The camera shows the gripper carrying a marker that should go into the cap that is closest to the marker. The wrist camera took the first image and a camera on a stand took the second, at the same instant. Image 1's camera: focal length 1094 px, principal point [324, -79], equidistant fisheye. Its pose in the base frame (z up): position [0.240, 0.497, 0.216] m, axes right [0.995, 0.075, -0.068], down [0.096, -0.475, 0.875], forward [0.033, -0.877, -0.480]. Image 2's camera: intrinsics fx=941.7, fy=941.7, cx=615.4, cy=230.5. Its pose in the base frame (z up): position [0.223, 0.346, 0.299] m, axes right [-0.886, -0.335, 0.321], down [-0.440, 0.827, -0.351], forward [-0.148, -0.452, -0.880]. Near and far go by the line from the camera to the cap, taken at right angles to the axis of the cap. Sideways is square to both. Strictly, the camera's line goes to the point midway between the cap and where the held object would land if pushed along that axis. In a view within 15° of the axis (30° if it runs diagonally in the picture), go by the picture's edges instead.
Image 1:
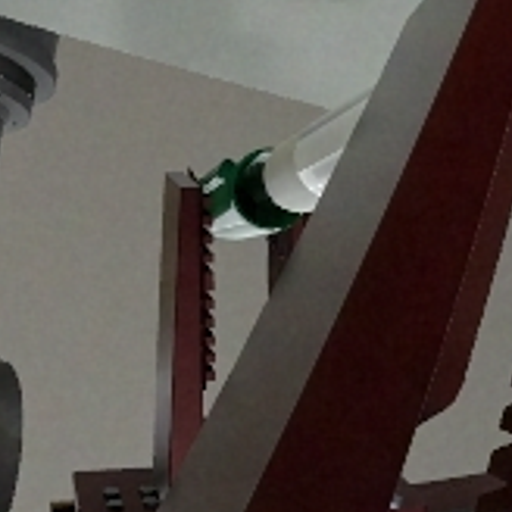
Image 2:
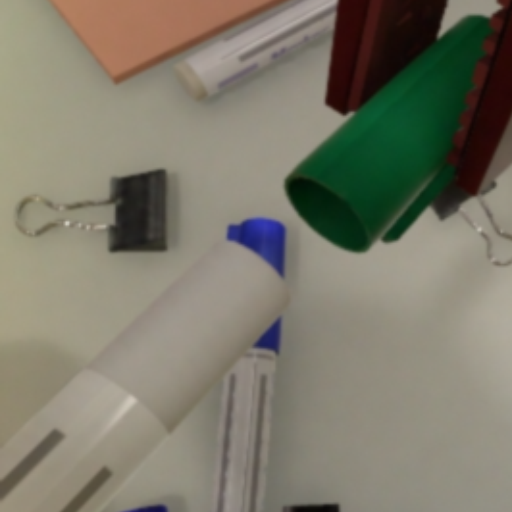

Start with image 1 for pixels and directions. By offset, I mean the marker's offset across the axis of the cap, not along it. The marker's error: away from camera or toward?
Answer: Away from the camera.
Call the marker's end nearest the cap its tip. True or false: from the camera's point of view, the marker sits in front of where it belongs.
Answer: False
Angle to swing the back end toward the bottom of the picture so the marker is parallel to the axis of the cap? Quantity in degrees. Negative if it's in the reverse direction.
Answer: -0.7
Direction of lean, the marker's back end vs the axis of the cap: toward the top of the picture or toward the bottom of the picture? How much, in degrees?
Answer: Down, 0.7 deg
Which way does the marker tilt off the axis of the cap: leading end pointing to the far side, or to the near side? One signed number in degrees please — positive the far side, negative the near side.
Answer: 1.0
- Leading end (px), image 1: [299, 176]
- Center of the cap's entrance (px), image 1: [271, 188]
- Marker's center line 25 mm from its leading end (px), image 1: [337, 157]
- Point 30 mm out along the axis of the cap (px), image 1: [313, 165]
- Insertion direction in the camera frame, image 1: [-0.27, 0.36, 0.89]
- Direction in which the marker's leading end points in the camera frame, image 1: [-0.27, 0.34, 0.90]
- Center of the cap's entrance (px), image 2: [327, 214]
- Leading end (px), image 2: [255, 271]
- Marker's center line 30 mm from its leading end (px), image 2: [87, 442]
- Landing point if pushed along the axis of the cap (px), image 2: [316, 209]
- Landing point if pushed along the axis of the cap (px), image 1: [281, 186]
